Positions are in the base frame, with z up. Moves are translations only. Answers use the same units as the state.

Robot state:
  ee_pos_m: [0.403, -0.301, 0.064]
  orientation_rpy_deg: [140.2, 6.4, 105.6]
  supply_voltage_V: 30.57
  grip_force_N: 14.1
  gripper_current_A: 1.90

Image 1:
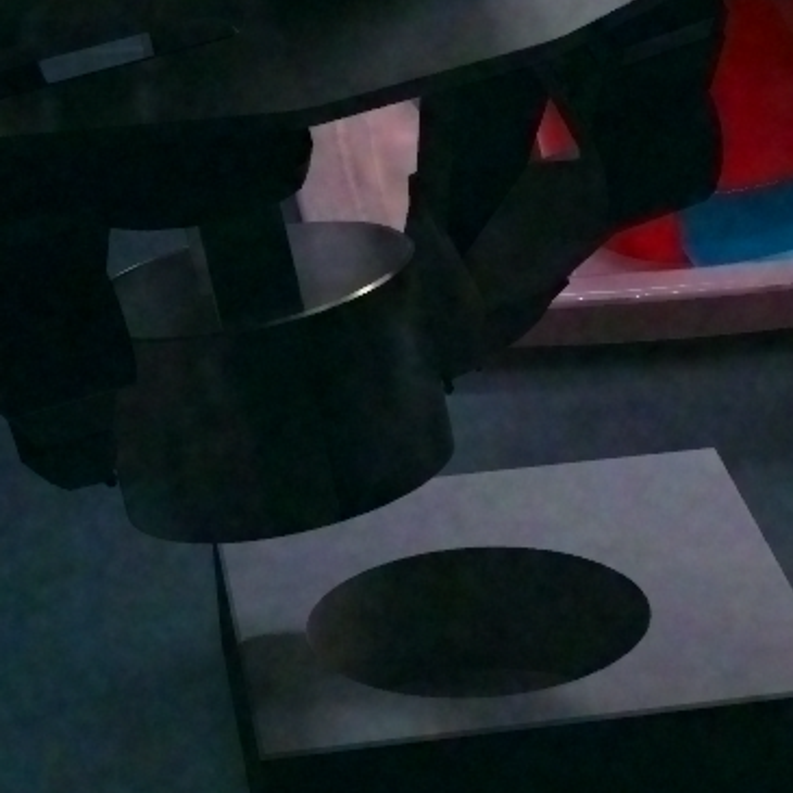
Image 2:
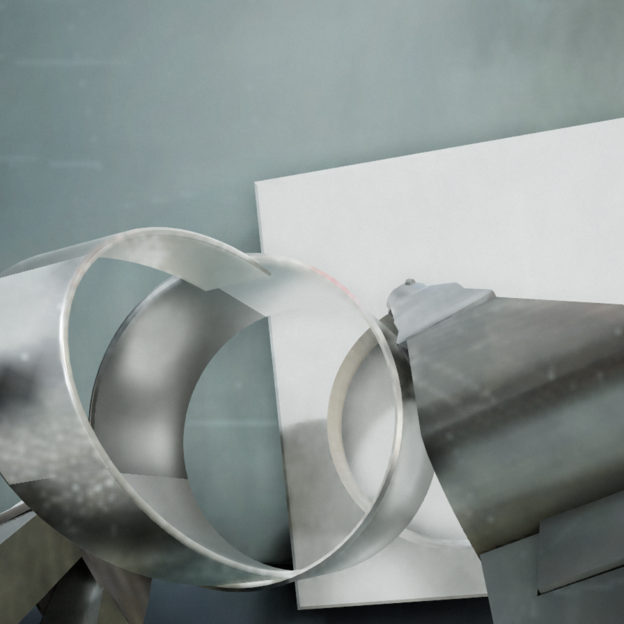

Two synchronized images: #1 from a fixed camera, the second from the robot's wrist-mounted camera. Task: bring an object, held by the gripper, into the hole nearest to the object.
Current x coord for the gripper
0.403 m
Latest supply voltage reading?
30.57 V
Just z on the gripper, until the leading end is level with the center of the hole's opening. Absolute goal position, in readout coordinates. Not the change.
[0.403, -0.301, 0.036]
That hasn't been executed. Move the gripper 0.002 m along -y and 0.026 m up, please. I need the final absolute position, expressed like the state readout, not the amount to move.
[0.403, -0.303, 0.090]
